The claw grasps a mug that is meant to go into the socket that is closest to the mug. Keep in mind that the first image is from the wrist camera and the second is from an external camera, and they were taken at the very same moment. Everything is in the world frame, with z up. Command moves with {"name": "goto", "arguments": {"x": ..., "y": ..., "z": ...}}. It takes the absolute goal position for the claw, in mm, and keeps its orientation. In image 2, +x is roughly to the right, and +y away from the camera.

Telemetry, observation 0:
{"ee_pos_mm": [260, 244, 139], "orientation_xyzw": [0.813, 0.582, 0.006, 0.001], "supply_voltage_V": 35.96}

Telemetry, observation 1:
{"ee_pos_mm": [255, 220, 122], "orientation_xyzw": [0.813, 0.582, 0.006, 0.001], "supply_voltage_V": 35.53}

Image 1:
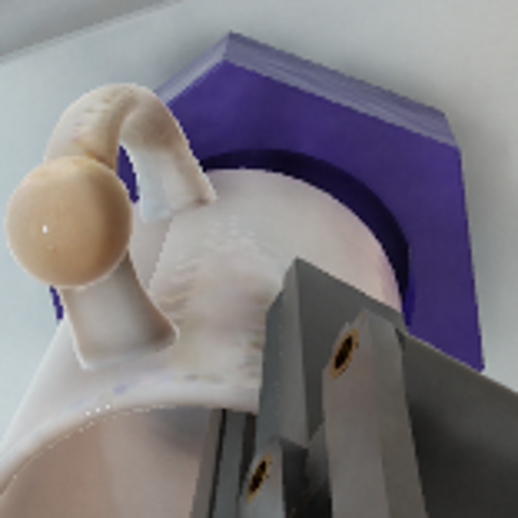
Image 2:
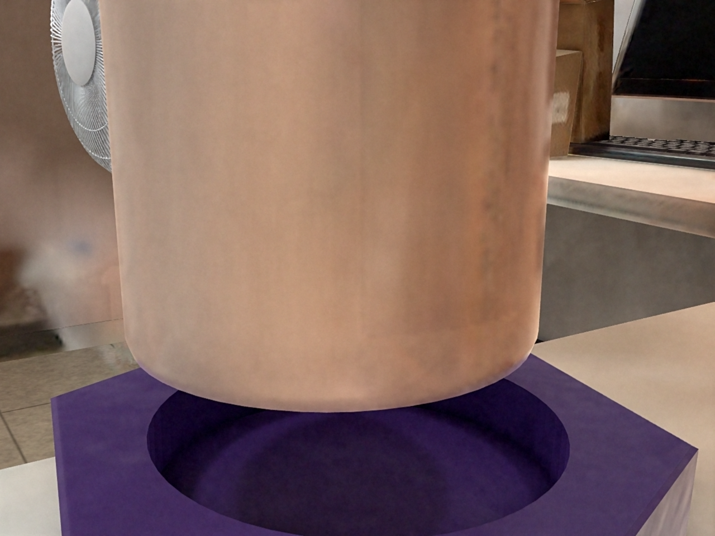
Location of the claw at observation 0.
[260, 244, 139]
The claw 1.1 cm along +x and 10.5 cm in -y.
{"name": "goto", "arguments": {"x": 266, "y": 115, "z": 122}}
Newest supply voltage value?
35.53 V
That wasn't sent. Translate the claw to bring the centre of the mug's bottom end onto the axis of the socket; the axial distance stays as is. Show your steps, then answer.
Now at [255, 220, 122]
Move by [6, -3, 0]
x: 255 + 6 = 261
y: 220 - 3 = 217
z: 122 + 0 = 122
Answer: {"name": "goto", "arguments": {"x": 261, "y": 217, "z": 122}}
